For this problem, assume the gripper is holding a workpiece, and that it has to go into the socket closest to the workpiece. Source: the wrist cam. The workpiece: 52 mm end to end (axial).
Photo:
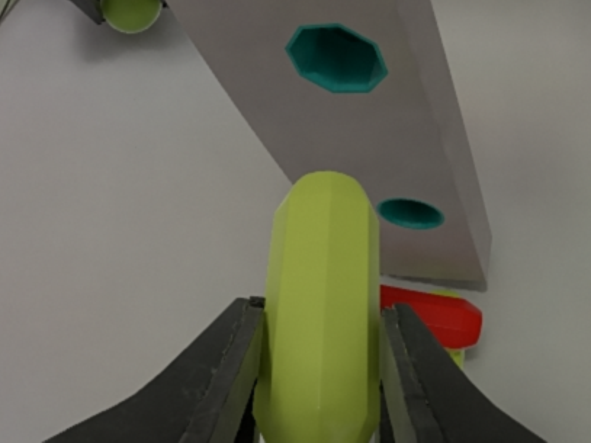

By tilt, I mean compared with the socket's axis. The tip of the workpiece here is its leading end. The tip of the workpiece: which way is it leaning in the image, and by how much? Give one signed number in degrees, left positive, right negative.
11°
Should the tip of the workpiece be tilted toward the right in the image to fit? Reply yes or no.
yes
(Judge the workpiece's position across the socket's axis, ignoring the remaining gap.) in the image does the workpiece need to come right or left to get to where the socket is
left
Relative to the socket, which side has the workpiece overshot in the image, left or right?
Right
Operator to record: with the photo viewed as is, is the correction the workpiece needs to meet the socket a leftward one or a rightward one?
Leftward
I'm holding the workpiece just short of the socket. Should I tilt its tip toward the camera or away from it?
Toward the camera.
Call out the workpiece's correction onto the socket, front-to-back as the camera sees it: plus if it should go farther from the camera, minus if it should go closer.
-9.1 mm
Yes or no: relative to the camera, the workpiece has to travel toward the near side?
Yes
